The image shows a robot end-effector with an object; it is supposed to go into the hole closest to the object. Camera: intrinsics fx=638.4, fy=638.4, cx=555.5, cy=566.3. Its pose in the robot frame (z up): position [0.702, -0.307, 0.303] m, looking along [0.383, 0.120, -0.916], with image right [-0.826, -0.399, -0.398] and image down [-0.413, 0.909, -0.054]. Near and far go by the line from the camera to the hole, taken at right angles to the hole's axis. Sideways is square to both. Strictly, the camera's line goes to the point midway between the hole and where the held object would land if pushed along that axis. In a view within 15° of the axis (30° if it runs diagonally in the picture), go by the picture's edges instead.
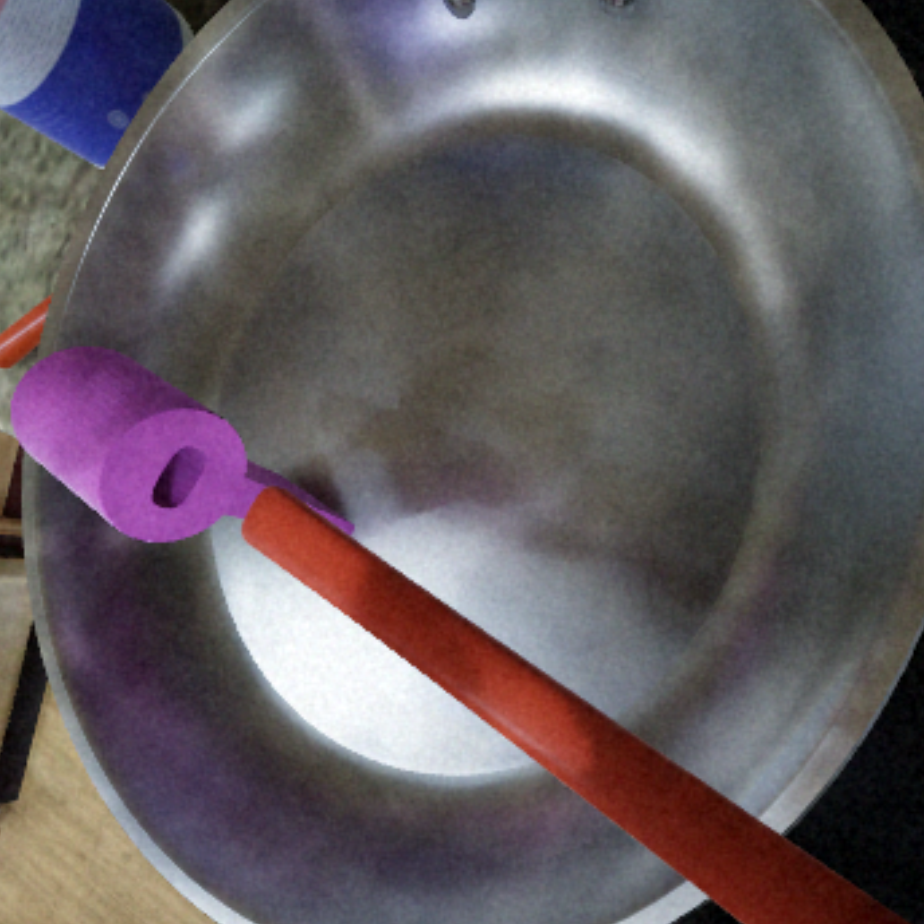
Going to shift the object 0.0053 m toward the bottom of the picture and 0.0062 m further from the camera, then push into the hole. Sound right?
Not yet. That move goes the wrong way. Swing the object's tail end 10° further from the camera, pivoting on its leading end. Shift the object 0.0053 m toward the bottom of the picture and 0.0062 m nearer to the camera. Then slide it straight in.
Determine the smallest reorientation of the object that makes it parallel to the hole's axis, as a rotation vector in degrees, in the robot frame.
[-1, -9, -3]
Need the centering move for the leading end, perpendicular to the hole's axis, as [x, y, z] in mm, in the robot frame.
[0.2, 2.5, 7.8]
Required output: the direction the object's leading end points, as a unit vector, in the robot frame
[0.99, -0.01, -0.16]
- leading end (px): [257, 509]
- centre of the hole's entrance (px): [179, 478]
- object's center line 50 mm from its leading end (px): [369, 590]
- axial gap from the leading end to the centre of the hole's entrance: 0.0212 m
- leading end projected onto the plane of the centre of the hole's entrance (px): [209, 474]
